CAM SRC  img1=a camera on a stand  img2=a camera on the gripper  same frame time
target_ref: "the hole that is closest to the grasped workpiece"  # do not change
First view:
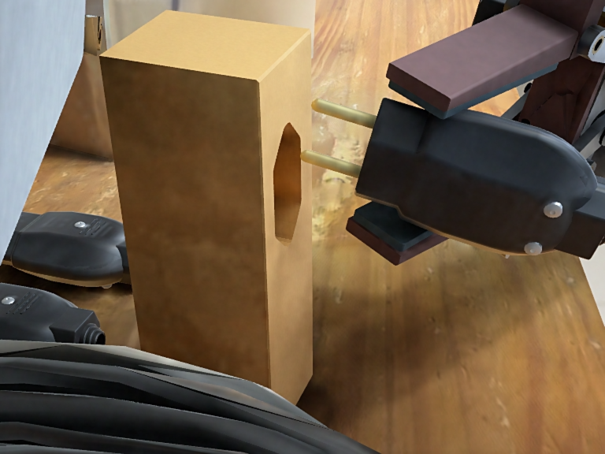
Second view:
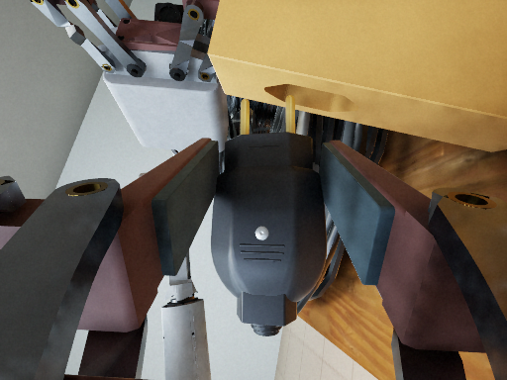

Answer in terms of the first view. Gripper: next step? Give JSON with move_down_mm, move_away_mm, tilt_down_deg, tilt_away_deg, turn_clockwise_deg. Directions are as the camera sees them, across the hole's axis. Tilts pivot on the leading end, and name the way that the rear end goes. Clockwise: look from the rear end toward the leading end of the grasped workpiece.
{"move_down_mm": 17.4, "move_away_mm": 6.3, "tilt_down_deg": -7, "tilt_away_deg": -13, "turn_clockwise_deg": 0}
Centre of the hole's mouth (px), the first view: (288, 187)
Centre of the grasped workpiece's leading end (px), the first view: (306, 129)
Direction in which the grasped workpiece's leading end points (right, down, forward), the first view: [-0.95, -0.30, 0.07]
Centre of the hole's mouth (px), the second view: (311, 99)
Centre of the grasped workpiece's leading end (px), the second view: (267, 97)
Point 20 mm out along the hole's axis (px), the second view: (300, 144)
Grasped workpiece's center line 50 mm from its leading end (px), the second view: (266, 217)
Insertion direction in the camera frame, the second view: [0.23, -0.97, -0.01]
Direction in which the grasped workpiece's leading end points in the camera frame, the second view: [0.01, -0.99, 0.13]
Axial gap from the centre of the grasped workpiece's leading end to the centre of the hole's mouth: 4.6 mm
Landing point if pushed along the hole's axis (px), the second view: (269, 87)
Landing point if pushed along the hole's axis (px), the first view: (291, 126)
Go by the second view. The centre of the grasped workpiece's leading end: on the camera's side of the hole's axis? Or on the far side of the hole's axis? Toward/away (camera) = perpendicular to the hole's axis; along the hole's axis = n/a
Camera's side
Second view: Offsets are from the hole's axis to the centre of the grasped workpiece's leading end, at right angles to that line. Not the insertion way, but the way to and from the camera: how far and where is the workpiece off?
3.6 mm too close to the camera
